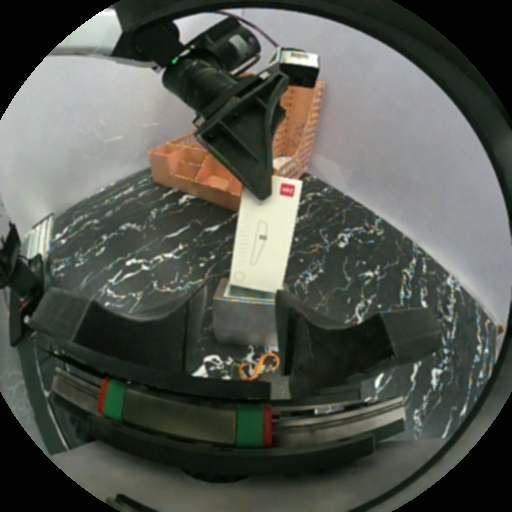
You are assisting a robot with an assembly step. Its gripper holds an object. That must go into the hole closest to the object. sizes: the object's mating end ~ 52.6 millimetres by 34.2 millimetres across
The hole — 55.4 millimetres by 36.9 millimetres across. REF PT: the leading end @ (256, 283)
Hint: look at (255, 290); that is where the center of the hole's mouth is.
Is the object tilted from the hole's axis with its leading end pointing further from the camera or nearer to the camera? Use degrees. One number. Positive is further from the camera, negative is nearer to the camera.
1

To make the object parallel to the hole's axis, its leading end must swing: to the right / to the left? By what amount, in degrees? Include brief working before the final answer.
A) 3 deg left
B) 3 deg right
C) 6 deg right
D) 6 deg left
Leading end at (256, 283)
50 mm back along its center line: (264, 237)
If it were straight, that would be at (261, 237)
The difference has a component of 2.8 px to the right
At about 0.99 px/mm, that's 2.8 / 0.99 = 2.8 mm
Its tail end leans asin(2.8 / 50) = 3° that way, so its leading end points to the left
Final answer: B
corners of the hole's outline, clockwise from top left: (231, 282), (279, 286), (284, 300), (227, 295)
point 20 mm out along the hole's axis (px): (257, 273)
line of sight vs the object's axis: 68 deg
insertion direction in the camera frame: [-0.10, 0.97, 0.24]
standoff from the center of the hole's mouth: 5.7 mm
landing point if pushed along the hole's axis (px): (255, 288)
